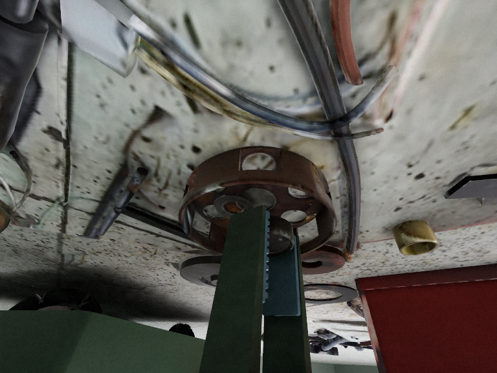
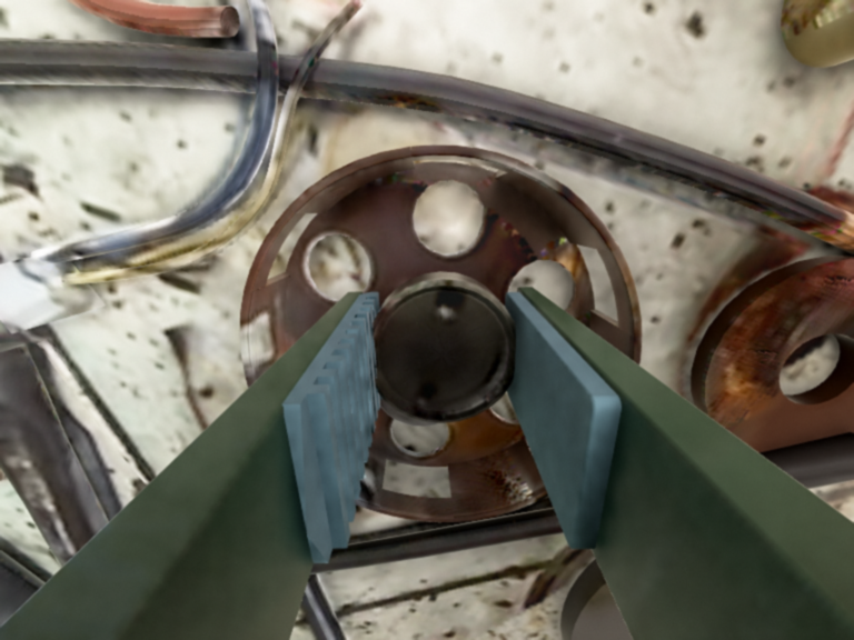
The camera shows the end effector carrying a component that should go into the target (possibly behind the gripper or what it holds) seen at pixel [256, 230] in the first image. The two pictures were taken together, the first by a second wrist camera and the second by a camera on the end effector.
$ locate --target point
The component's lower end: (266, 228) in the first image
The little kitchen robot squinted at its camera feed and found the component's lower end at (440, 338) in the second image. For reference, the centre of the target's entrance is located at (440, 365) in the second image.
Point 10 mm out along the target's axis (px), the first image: (256, 245)
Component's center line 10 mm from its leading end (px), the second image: (441, 355)
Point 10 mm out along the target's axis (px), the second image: (441, 385)
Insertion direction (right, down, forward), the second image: [0.01, -0.30, 0.95]
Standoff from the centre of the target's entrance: 1 mm
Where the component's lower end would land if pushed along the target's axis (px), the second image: (440, 337)
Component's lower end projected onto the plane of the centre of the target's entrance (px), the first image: (266, 227)
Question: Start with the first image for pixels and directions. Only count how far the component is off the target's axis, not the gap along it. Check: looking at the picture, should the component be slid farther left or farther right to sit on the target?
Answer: Farther left
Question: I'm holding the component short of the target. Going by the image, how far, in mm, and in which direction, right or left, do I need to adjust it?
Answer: 6 mm, left
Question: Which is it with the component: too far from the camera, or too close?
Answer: Too close to the camera, 4 mm.
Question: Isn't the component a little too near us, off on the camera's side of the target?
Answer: Yes
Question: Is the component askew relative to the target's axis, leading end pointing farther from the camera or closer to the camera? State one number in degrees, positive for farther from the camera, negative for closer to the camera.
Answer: 0
